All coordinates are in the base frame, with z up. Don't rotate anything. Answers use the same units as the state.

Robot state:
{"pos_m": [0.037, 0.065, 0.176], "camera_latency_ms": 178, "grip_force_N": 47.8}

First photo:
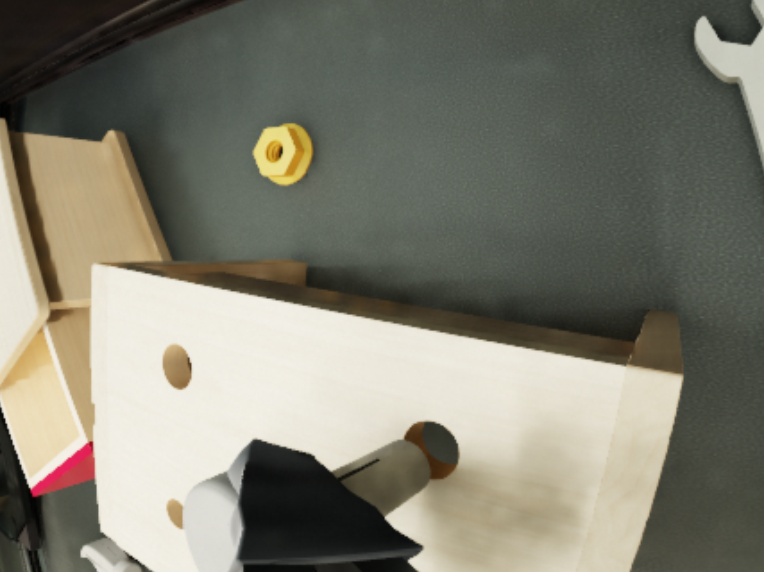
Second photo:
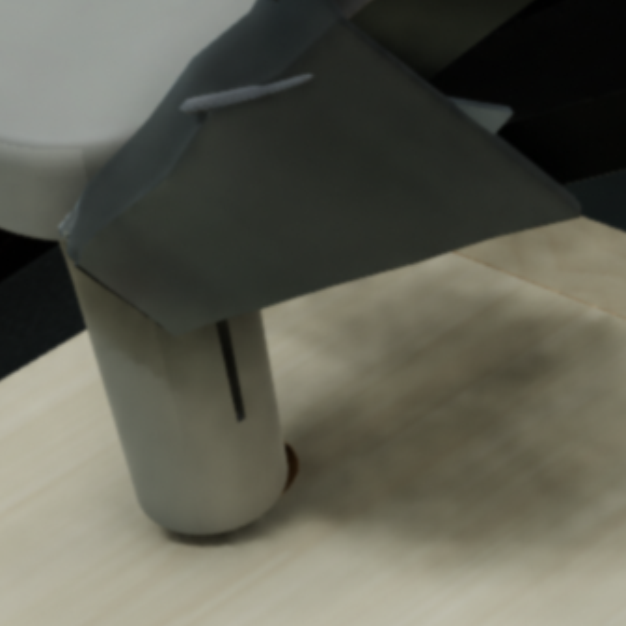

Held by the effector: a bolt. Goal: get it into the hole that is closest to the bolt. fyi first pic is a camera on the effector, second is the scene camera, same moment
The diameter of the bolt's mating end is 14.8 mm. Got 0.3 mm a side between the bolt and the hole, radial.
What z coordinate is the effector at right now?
0.176
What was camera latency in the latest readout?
178 ms
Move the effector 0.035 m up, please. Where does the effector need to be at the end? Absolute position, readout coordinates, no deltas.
[0.037, 0.065, 0.211]
